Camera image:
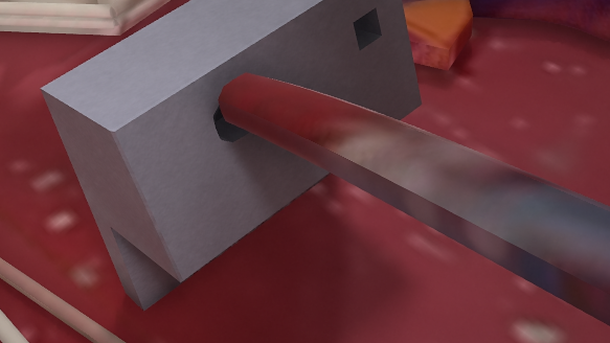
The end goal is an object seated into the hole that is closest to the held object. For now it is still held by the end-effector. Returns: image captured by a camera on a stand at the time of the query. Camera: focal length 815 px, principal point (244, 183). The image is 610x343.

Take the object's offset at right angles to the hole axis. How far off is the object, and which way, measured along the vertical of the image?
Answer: 3 mm toward the top
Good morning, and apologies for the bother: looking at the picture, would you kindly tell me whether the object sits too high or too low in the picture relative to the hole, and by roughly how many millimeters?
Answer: Too high, by 3 mm
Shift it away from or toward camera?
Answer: Away
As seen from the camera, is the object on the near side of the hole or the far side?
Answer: near
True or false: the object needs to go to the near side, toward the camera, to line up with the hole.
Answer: False
